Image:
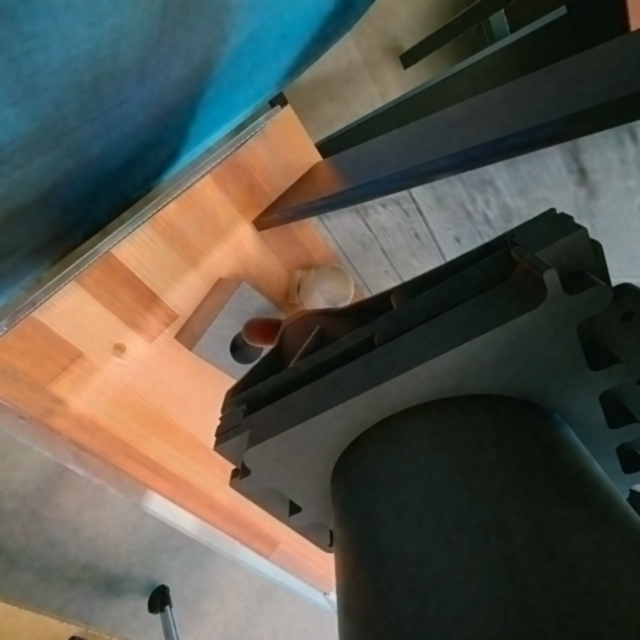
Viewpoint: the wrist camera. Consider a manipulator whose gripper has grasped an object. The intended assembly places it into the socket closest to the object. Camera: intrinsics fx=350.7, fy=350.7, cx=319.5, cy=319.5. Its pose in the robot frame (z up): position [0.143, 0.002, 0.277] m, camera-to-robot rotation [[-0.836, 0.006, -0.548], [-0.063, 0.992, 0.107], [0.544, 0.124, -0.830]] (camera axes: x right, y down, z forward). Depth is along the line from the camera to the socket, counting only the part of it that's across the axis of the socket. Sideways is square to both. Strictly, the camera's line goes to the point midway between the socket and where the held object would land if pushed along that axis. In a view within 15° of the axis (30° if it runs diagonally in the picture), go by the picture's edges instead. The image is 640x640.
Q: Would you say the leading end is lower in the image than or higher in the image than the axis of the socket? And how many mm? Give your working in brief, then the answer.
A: Leading end at (253, 331), socket at (247, 347)
Gap along the axis ≈ 15.0 mm
Pushed straight in, it lands at (245, 327)
Its miss has a component of 16.7 px up in the image
Scale that way ≈ 1.48 px/mm
Offset = 16.7 / 1.48 = 11.3 mm
Answer: 11.3 mm higher
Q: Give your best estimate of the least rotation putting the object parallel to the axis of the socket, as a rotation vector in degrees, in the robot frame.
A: [-8, 4, 0]
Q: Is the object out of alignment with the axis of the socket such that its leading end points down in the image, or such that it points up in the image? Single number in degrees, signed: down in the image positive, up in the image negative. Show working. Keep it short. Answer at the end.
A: Leading end at (253, 331)
30 mm back along its center line: (277, 331)
If it were straight, that would be at (274, 339)
The difference has a component of 8.0 px up in the image
At about 1.75 px/mm, that's 8.0 / 1.75 = 4.6 mm
Its back end leans asin(4.6 / 30) = 9° that way, so its leading end points down in the image
Answer: 9
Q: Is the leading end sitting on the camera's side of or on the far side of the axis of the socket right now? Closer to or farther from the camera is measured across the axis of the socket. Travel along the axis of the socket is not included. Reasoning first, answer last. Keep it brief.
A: Leading end at (253, 331), socket at (247, 347)
Gap along the axis ≈ 15.0 mm
Pushed straight in, it lands at (245, 327)
Its miss has a component of 10.0 px towards the camera
Scale that way ≈ 1.36 px/mm
Offset = 10.0 / 1.36 = 7.4 mm
Answer: camera's side
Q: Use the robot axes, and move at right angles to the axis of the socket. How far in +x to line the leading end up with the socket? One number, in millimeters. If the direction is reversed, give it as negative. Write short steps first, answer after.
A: Move down in the image ≈ 11.3 mm, along [0.42, 0.91, 0.00]
Move away from the camera ≈ 7.4 mm, along [-0.91, 0.42, 0.00]
x: 11.3 × 0.42 + 7.4 × -0.91 = -2.0 mm
Answer: -2.0
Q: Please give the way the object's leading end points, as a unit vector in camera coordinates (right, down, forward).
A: [-0.60, 0.01, 0.80]
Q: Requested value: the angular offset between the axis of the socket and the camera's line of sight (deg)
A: 24
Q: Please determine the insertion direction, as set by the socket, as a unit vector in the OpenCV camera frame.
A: [-0.54, -0.12, 0.83]
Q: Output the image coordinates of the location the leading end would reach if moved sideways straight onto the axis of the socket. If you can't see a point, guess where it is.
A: (255, 351)
